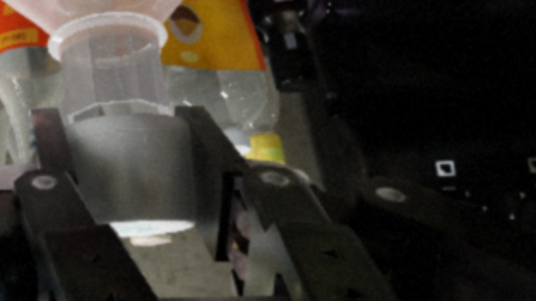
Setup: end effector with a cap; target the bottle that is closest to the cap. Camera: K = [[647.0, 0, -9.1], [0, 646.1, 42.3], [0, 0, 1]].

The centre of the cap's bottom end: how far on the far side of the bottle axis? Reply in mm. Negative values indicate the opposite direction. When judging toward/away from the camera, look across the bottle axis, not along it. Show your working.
Leading end at [121, 131], bottle at [117, 118]
Gap along the axis ≈ 5.7 mm
Pushed straight on, it lands at [118, 110]
Its miss has a component of 8.1 px closer to the camera
Scale that way ≈ 1.3 px/mm
Offset = 8.1 / 1.3 = 6.2 mm
Final answer: -6.2

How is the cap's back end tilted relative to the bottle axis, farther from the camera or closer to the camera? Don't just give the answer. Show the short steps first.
Leading end at [121, 131]
20 mm back along its center line: [130, 214]
If it were straight, that would be at [131, 213]
The difference has a component of 0.9 px farther from the camera
At about 0.83 px/mm, that's 0.9 / 0.83 = 1.1 mm
Its back end leans asin(1.1 / 20) = 3° that way, so its leading end points closer to the camera
Final answer: farther

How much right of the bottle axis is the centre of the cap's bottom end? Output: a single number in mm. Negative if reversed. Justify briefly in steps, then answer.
Leading end at [121, 131], bottle at [117, 118]
Gap along the axis ≈ 5.7 mm
Pushed straight on, it lands at [118, 110]
Its miss has a component of 2.4 px right
Scale that way ≈ 3.98 px/mm
Offset = 2.4 / 3.98 = 0.6 mm
Final answer: 0.6

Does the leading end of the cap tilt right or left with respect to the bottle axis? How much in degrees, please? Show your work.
Leading end at [121, 131]
20 mm back along its center line: [130, 214]
If it were straight, that would be at [131, 213]
The difference has a component of 1.3 px left
At about 4.35 px/mm, that's 1.3 / 4.35 = 0.3 mm
Its back end leans asin(0.3 / 20) = 1° that way, so its leading end points right
Final answer: right, 1°
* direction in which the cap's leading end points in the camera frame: [-0.03, -0.92, 0.39]
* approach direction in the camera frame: [-0.04, -0.90, 0.44]
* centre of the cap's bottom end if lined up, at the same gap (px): [119, 139]
